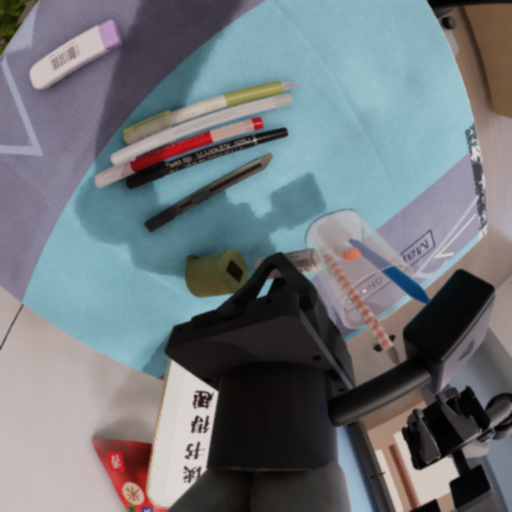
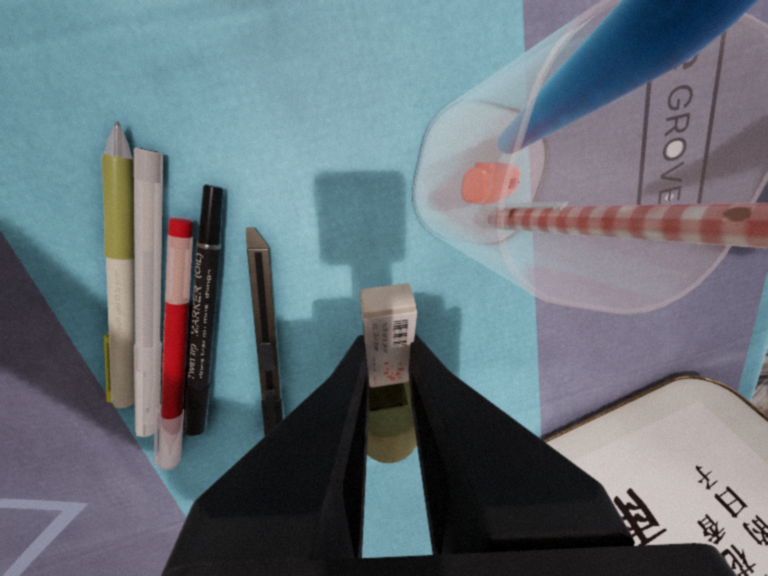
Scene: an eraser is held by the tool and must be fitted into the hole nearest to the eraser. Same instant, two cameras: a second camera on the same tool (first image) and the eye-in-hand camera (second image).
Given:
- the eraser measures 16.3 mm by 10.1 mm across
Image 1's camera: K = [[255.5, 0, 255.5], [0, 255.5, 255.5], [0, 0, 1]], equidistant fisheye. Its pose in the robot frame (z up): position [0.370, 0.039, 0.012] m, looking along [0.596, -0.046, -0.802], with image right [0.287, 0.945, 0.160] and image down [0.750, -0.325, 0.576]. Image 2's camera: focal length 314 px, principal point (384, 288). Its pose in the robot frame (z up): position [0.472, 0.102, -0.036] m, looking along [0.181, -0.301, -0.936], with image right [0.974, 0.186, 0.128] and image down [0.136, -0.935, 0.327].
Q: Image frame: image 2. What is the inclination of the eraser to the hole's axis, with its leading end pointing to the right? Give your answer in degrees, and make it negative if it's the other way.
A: -1

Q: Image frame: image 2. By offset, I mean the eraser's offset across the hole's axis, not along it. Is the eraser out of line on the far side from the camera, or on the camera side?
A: On the camera side, 2.8 mm.

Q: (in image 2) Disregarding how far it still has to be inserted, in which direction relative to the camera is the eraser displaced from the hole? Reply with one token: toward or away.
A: toward

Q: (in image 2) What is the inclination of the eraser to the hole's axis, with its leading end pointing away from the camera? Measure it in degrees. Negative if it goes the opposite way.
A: 0

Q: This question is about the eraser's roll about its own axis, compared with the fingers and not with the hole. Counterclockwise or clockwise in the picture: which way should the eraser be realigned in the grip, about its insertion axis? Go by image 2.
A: clockwise

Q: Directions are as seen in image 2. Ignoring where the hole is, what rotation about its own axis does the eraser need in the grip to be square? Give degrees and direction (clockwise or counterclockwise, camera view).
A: 7° clockwise
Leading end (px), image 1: (259, 269)
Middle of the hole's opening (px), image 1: (235, 271)
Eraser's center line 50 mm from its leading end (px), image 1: (316, 259)
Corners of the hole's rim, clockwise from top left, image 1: (230, 258), (243, 271), (239, 283), (225, 270)
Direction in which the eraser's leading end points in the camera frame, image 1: [-0.81, 0.17, 0.57]
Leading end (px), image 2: (387, 375)
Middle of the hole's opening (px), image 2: (386, 394)
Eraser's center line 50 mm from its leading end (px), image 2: (387, 298)
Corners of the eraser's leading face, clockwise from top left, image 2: (368, 367), (404, 362), (408, 382), (370, 388)
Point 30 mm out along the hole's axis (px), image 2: (383, 365)
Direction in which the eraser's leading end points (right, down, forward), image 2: [0.01, 0.66, 0.75]
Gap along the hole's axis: 26.8 mm
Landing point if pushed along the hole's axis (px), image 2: (389, 400)
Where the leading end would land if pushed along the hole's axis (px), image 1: (234, 274)
